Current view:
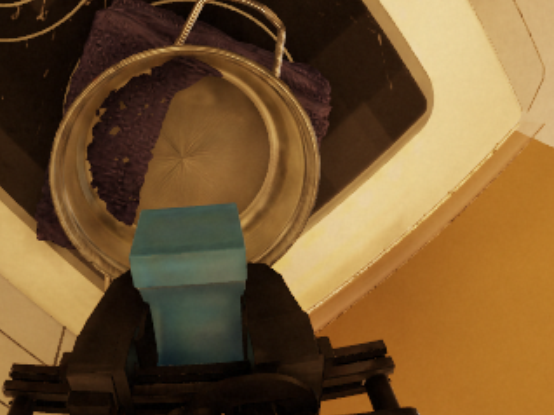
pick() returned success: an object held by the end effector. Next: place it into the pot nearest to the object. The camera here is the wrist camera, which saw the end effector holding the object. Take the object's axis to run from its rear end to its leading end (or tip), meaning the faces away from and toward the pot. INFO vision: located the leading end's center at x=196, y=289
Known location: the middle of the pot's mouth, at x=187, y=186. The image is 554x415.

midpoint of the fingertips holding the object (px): x=196, y=289
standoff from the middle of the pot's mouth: 25 mm
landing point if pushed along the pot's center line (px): x=191, y=251
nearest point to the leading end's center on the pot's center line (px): x=192, y=218
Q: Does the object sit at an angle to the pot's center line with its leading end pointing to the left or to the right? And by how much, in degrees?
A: 4 degrees right
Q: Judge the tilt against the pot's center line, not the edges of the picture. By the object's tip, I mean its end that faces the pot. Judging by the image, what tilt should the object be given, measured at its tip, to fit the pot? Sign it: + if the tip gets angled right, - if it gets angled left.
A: -4°
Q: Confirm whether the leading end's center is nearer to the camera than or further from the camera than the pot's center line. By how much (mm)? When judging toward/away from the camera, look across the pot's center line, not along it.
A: 27 mm further
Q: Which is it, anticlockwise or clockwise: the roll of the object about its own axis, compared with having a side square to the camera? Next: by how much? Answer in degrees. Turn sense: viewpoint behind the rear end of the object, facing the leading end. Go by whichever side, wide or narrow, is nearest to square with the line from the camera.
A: 4 degrees anticlockwise
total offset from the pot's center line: 27 mm
